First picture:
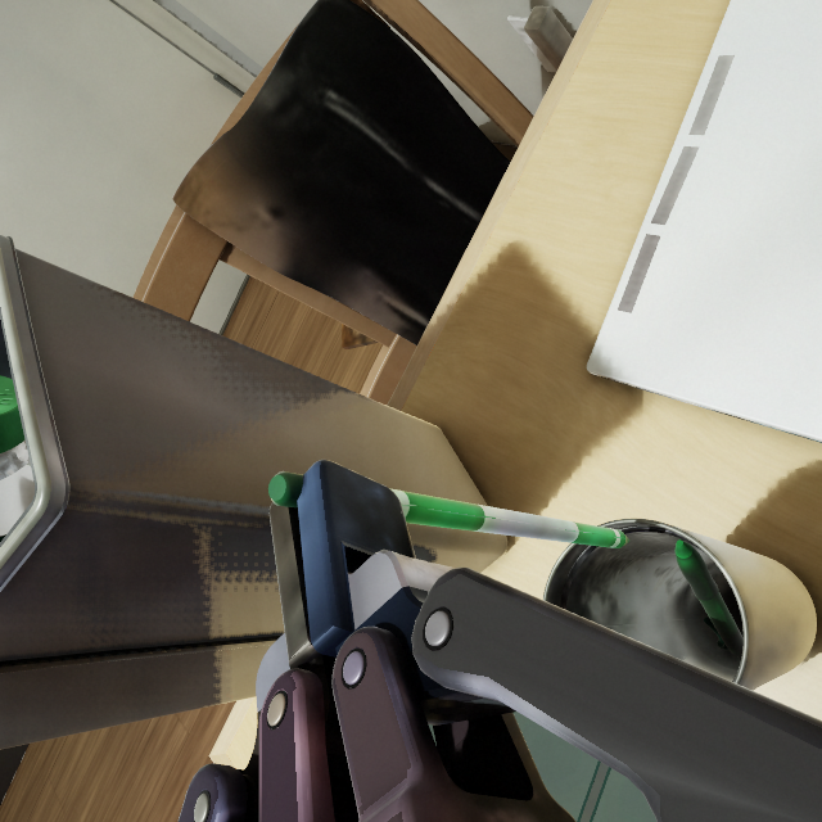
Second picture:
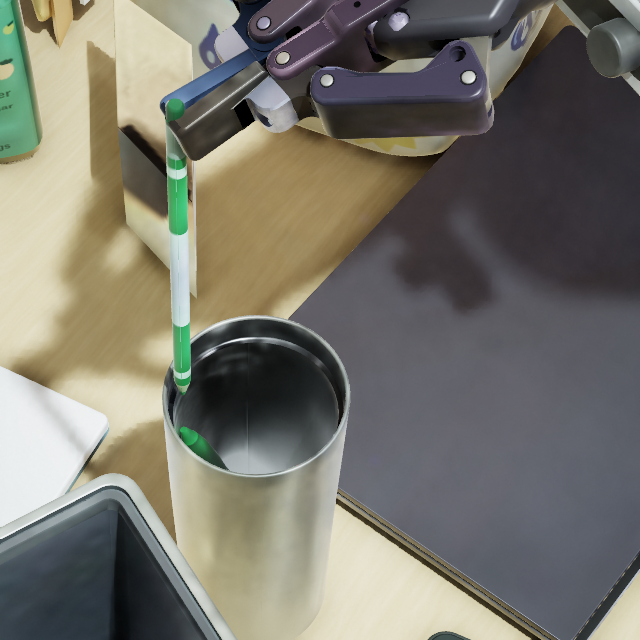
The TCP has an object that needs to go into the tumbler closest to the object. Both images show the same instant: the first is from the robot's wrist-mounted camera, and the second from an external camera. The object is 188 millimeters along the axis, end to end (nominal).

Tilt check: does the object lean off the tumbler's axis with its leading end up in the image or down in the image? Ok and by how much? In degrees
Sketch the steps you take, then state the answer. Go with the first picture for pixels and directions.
Leading end at (627,540)
50 mm back along its center line: (576,532)
If it were straight, that would be at (575,530)
The difference has a component of 2.4 px down in the image
At about 2.96 px/mm, that's 2.4 / 2.96 = 0.8 mm
Its back end leans asin(0.8 / 50) = 1° that way, so its leading end points up in the image
So: 1 degree up
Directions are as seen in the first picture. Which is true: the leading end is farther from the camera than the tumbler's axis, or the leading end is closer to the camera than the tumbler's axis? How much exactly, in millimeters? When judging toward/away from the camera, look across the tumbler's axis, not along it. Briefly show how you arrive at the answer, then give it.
The first picture: leading end at (627,540), tumbler at (635,621)
The second picture: leading end at (182,393), tumbler at (256,394)
Let g be the gap along the axis, d the offset away from the first picture's camera, and s the offset downward in the first picture
s ≈ -30.7 mm
In the first picture it looks -1.6 mm out along the axis: 0.33 g + 0.93 d + 0.15 s = -1.6
In the second picture it looks 0.1 mm out along the axis: 0.52 g - 0.85 d - 0.09 s = 0.1
Solving: g = 0.1 mm, d = 3.2 mm
So: 3.2 mm farther
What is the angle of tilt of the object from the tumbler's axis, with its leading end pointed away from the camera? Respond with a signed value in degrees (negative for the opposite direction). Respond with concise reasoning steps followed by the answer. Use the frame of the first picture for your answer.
Leading end at (627,540)
50 mm back along its center line: (576,532)
If it were straight, that would be at (575,530)
The difference has a component of 1.0 px closer to the camera
At about 2.76 px/mm, that's 1.0 / 2.76 = 0.4 mm
Its back end leans asin(0.4 / 50) = 0° that way
So: 0
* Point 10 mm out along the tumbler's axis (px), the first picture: (626,622)
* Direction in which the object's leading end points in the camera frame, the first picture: [0.59, 0.20, 0.78]
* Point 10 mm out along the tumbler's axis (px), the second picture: (256,381)
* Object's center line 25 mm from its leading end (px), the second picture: (182,361)
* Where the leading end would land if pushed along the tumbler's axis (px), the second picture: (182,394)
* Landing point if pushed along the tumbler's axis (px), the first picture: (627,540)
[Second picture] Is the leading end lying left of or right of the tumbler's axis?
Left
